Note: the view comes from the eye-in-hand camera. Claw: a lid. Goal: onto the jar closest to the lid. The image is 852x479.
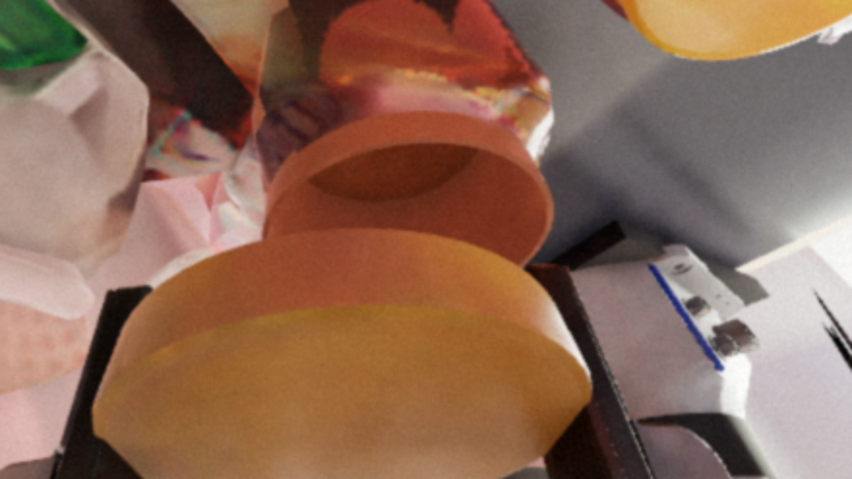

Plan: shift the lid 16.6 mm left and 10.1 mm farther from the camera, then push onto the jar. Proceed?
Not yet. That move goes the wrong way. Tilt the lid's rear end 7 degrees farther from the camera, pivoting on its leading end. Move the lid 16.6 mm right and 10.1 mm farther from the camera. Then slide it straight on.
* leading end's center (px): (343, 377)
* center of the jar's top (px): (405, 246)
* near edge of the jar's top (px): (403, 138)
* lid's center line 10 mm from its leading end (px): (347, 436)
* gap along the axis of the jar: 34.6 mm
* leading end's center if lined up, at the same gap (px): (430, 388)
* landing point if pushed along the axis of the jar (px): (337, 229)
